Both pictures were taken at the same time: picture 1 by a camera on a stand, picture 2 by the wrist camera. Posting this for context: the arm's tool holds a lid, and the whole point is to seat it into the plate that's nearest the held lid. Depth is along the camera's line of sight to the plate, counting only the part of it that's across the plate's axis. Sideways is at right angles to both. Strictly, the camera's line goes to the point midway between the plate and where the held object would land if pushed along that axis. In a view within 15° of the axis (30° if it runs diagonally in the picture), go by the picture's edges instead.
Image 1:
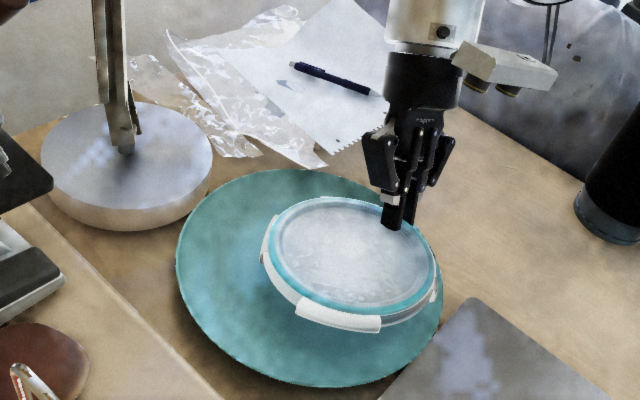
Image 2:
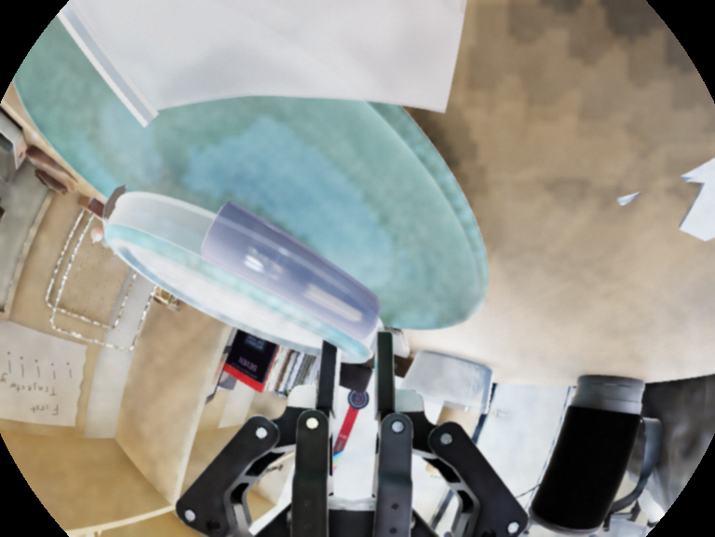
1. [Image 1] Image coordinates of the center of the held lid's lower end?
(347, 264)
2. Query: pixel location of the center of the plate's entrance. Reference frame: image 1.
(315, 261)
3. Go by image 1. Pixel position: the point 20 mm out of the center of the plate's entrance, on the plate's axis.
(319, 248)
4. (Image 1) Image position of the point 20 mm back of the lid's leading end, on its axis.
(351, 248)
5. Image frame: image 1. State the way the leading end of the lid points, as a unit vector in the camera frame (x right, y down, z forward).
[-0.17, 0.79, 0.59]
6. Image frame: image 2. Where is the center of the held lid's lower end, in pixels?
(241, 280)
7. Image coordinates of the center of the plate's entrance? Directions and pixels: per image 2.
(208, 235)
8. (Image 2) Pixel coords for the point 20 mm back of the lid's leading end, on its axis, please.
(227, 312)
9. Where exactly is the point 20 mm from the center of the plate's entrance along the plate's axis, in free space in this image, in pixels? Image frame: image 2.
(191, 269)
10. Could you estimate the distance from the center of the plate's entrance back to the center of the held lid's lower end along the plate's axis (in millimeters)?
12 mm
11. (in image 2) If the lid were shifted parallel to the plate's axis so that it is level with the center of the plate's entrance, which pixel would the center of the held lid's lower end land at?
(250, 261)
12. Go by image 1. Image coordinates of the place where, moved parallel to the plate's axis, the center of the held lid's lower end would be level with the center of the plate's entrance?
(344, 271)
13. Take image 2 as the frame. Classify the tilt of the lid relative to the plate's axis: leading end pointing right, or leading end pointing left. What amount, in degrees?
Right, 1°
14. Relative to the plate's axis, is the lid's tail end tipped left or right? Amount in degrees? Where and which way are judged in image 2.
Left, 1°
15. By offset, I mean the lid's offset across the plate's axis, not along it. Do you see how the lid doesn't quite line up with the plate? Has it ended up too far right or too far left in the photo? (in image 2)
It's ended up too far right.
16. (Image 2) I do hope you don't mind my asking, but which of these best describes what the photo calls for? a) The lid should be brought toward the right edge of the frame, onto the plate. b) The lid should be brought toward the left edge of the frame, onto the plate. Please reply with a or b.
b
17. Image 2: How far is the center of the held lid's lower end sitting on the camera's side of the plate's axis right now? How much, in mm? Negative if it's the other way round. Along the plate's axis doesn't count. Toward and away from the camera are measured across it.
-10
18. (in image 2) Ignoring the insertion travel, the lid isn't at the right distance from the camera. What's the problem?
It's too far from the camera.
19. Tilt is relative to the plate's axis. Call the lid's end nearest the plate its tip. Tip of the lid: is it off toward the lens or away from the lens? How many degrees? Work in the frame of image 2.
Away from the lens, 8°
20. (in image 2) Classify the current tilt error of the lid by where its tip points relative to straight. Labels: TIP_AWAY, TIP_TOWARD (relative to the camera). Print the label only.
TIP_AWAY
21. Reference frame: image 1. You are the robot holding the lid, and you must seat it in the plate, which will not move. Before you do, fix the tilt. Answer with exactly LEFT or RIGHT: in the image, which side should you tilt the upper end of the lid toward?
RIGHT
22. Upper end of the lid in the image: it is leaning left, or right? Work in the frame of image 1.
left
